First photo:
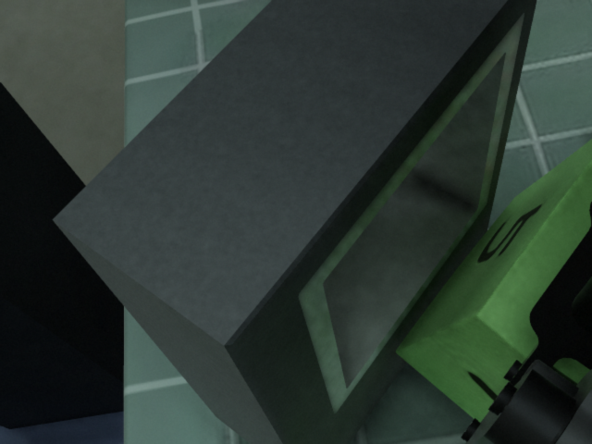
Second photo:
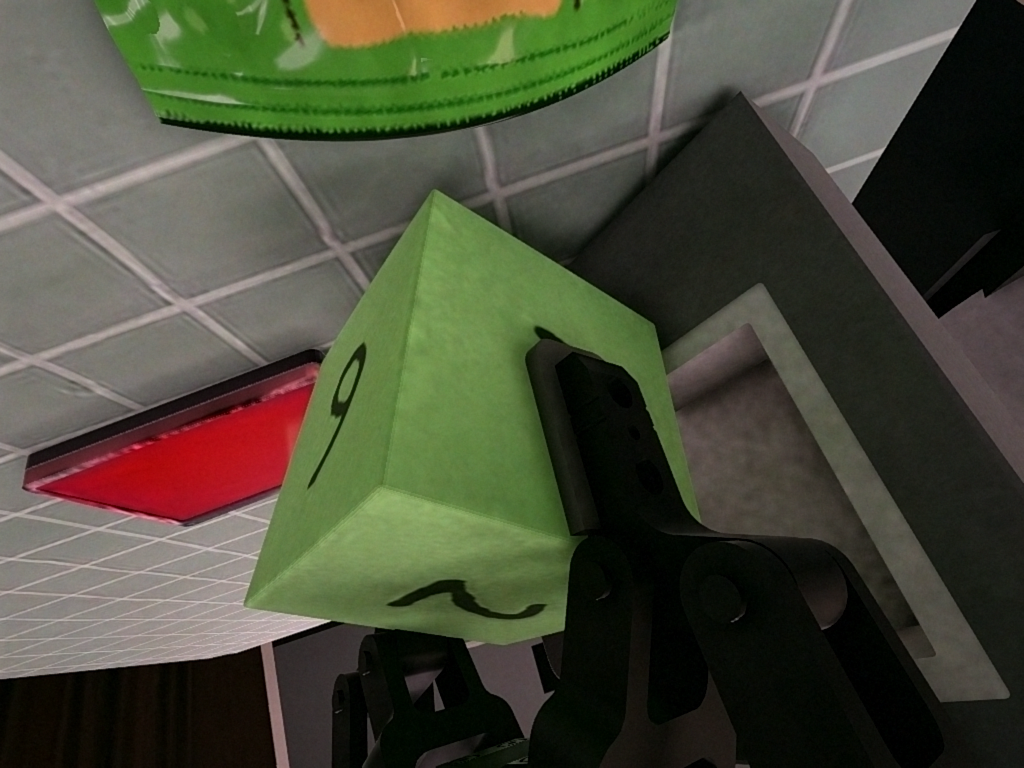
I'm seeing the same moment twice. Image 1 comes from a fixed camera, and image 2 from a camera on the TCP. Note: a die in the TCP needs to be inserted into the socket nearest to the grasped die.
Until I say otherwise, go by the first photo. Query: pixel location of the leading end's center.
[497, 240]
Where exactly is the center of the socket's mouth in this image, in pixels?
[418, 237]
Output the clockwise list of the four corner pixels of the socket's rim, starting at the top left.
[506, 49], [477, 209], [345, 390], [322, 282]
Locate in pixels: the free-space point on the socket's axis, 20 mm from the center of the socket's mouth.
[485, 275]
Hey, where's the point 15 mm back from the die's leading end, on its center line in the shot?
[539, 274]
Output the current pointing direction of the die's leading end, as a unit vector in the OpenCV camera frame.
[-0.76, -0.64, 0.10]
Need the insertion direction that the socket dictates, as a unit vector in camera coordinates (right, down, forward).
[-0.78, -0.48, 0.39]
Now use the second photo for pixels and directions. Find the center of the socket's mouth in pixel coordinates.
[689, 517]
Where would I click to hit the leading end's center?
[581, 486]
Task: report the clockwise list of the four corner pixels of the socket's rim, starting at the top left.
[559, 443], [750, 320], [938, 658], [636, 687]
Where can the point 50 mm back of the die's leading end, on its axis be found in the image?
[425, 429]
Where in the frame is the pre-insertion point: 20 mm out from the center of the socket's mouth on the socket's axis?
[641, 526]
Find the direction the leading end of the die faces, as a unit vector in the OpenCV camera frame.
[0.81, 0.37, 0.46]
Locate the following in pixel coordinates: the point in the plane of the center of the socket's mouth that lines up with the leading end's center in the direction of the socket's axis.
[616, 483]
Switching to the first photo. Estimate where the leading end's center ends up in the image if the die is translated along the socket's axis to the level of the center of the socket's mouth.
[452, 216]
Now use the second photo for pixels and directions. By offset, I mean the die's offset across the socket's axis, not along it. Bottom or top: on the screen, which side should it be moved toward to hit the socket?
bottom
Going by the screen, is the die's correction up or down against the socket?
The correction is down on the screen.
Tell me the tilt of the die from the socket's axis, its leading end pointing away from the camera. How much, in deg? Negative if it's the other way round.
-2
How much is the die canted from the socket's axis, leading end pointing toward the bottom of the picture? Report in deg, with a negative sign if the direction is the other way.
19
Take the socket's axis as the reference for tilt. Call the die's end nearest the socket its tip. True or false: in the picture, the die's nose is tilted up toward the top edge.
False
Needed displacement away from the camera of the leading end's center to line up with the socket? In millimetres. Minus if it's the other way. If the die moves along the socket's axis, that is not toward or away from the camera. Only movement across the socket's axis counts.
-22.4
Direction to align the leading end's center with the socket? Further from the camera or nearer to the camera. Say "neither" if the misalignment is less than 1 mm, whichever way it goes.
Nearer
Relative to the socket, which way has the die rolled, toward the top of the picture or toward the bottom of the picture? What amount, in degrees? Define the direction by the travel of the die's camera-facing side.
Up, 1°
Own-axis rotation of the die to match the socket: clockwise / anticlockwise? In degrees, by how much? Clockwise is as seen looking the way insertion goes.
Clockwise, 1°
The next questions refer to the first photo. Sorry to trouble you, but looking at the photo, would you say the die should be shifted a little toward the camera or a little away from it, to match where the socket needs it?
toward
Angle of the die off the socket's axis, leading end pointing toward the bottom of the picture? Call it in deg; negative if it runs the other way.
-10
